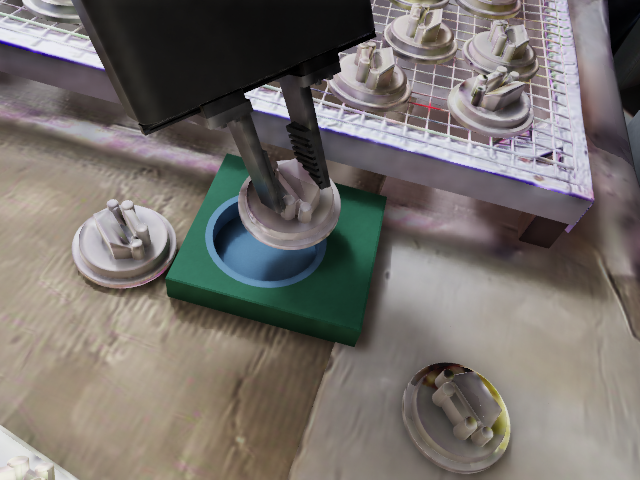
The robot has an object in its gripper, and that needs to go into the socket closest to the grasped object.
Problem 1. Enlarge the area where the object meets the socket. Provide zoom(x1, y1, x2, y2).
zoom(180, 110, 470, 400)
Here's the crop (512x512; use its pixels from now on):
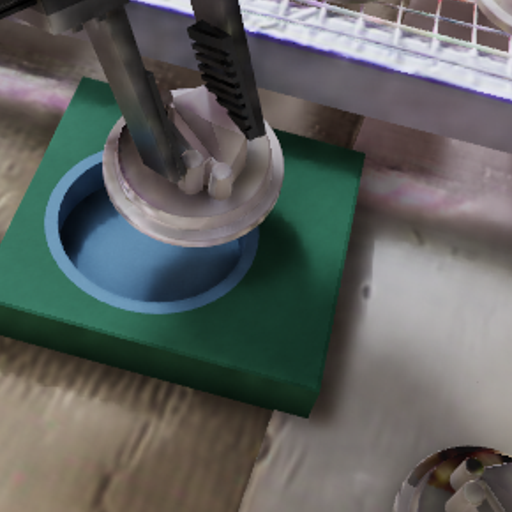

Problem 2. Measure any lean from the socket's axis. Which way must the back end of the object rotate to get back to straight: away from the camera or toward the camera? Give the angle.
Away from the camera, 9°

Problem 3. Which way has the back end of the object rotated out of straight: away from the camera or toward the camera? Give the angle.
Toward the camera, 9°

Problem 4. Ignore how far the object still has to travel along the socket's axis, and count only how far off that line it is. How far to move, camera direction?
10 mm toward the camera.

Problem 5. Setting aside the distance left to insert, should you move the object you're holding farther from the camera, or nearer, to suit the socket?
Nearer

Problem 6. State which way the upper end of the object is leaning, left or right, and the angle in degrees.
Left, 3 degrees
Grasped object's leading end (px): x=193, y=168
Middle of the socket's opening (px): x=153, y=223
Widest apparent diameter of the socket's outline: 190 px
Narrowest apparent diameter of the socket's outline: 149 px
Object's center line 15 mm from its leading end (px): x=195, y=146
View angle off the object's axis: 32°
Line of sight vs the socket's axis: 38°
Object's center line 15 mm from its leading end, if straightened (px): x=198, y=141
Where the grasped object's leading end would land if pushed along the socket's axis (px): x=186, y=207
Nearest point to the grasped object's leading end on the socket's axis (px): x=158, y=184
